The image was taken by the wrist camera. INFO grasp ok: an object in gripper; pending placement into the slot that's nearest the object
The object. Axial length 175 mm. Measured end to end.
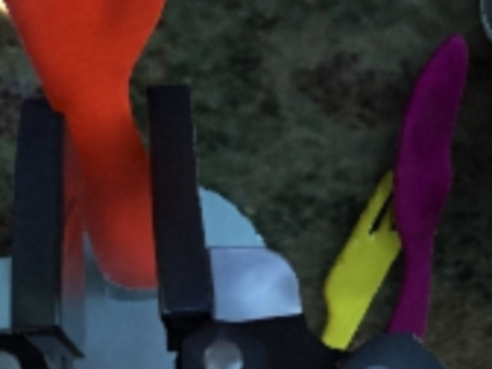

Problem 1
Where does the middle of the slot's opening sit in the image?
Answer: [149, 286]
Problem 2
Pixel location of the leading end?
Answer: [149, 285]
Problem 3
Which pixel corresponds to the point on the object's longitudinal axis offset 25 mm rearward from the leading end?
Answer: [137, 250]
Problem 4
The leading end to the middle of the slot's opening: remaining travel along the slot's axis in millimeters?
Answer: Hard to tell at this size: about 0 to 14 mm. A closer look would help.
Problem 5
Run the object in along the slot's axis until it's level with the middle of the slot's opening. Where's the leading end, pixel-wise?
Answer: [150, 290]
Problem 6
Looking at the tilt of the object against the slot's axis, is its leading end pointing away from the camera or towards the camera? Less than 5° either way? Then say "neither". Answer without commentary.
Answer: neither
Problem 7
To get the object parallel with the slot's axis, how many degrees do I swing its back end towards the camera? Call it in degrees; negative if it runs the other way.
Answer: 2
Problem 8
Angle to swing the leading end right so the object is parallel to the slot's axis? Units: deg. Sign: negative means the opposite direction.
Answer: 1
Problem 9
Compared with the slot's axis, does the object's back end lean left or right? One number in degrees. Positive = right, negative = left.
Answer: 1
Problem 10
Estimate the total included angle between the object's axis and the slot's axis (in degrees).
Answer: 3
